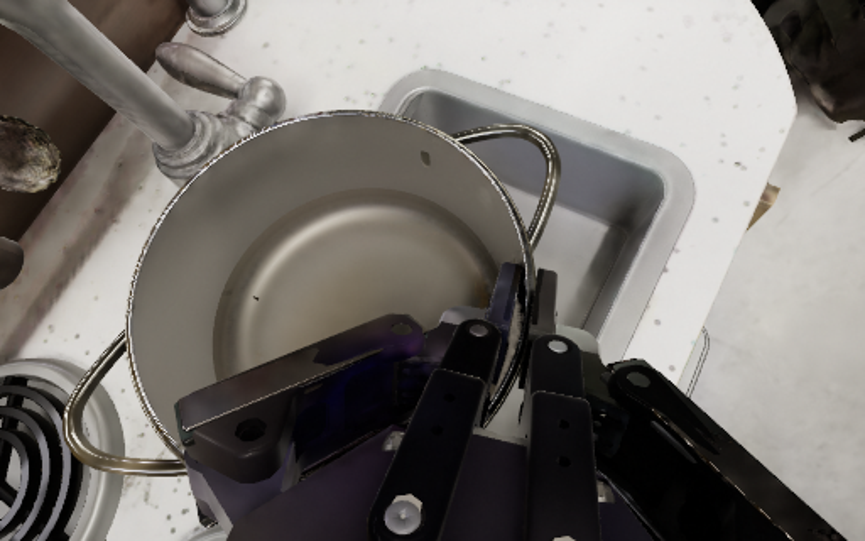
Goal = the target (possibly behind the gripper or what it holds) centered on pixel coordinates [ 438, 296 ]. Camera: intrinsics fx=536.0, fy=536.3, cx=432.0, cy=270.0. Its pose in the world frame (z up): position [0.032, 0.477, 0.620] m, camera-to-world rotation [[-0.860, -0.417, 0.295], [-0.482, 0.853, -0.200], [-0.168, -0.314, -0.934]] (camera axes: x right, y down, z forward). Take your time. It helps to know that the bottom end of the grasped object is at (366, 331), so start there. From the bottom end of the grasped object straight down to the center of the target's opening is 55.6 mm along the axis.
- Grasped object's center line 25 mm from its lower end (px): (352, 314)
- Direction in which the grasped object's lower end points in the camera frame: [0.10, 0.35, 0.93]
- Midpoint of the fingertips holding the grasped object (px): (524, 293)
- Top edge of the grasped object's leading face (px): (371, 218)

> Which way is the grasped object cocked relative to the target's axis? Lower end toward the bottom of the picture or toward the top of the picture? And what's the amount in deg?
2° down

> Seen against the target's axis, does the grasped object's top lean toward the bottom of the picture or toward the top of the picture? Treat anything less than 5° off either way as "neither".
neither
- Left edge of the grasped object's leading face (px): (246, 333)

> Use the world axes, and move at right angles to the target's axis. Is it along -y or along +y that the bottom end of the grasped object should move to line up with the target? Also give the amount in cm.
3.63 cm -y

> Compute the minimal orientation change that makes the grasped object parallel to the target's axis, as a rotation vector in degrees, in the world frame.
[-4, 2, 0]

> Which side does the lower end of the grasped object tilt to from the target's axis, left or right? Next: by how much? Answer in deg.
4° left

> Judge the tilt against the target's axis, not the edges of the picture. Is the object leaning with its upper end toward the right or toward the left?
Its upper end is leaning toward the right.

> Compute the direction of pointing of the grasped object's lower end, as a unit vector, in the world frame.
[0.04, 0.07, -1.00]

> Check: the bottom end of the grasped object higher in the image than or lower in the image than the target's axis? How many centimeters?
2.94 cm lower

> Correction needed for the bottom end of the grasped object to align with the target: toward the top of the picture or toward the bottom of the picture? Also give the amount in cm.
2.94 cm up

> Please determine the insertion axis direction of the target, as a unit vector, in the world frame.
[0.00, 0.00, -1.00]
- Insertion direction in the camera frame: [0.17, 0.31, 0.93]
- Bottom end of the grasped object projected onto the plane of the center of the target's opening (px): (397, 353)
